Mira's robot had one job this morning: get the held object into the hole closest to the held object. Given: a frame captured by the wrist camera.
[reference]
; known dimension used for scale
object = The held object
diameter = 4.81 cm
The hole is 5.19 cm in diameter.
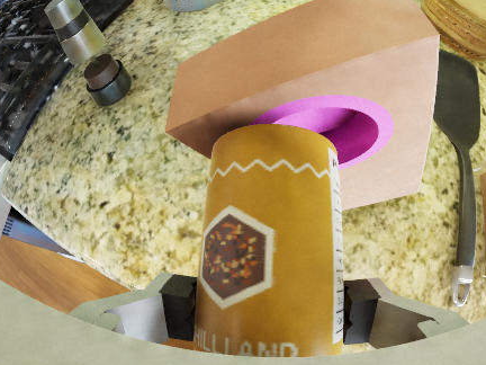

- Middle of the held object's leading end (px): (274, 157)
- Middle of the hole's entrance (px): (318, 145)
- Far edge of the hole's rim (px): (317, 169)
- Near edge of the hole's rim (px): (319, 108)
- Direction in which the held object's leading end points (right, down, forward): [0.03, -0.89, 0.46]

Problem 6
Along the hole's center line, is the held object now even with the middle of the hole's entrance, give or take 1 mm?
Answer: No
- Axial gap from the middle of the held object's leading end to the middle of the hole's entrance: 6 mm
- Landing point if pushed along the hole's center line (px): (273, 144)

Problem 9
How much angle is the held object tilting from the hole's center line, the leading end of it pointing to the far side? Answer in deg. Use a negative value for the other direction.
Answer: +1

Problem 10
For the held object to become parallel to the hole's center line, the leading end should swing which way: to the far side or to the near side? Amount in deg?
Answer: 1° to the near side

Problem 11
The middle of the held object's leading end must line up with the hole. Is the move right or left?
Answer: Right

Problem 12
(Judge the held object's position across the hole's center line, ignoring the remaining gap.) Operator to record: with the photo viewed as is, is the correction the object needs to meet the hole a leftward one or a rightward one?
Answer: Rightward

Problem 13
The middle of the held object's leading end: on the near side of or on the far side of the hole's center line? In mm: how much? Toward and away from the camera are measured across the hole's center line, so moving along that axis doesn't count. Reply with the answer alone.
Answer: 5 mm to the near side

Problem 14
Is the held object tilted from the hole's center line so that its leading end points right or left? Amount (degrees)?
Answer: 5° right

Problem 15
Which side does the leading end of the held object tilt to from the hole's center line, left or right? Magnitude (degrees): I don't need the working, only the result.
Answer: 5° right
